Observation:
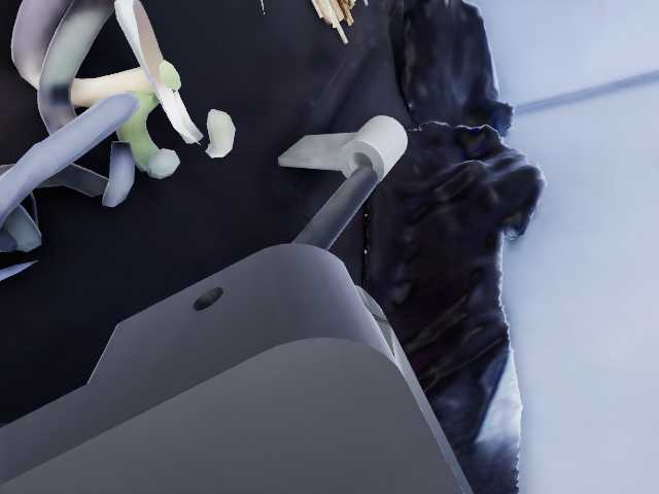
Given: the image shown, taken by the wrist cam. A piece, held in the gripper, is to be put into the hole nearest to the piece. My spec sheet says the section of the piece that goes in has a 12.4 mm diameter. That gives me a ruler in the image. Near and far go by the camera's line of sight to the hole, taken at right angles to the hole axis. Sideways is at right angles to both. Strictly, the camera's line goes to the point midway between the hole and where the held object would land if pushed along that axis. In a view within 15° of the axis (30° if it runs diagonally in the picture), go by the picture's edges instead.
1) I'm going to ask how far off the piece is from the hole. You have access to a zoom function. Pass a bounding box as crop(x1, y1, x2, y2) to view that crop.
crop(290, 70, 440, 220)
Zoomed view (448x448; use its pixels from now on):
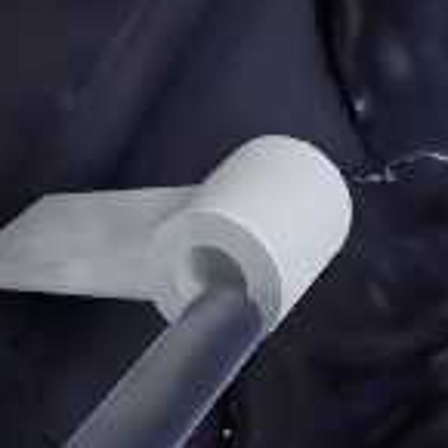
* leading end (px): [227, 319]
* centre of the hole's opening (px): [211, 282]
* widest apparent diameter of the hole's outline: 79 px
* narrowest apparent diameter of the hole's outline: 63 px
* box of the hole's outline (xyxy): [176, 246, 247, 316]
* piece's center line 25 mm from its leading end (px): [155, 407]
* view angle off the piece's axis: 39.2°
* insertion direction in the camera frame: [0.48, -0.59, 0.65]
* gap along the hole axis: 13 mm
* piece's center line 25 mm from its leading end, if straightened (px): [152, 405]
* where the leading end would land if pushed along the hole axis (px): [261, 280]
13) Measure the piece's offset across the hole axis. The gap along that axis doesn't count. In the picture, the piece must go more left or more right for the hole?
More left
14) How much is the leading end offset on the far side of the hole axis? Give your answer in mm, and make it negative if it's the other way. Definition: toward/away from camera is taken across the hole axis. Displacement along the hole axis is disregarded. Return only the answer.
-7
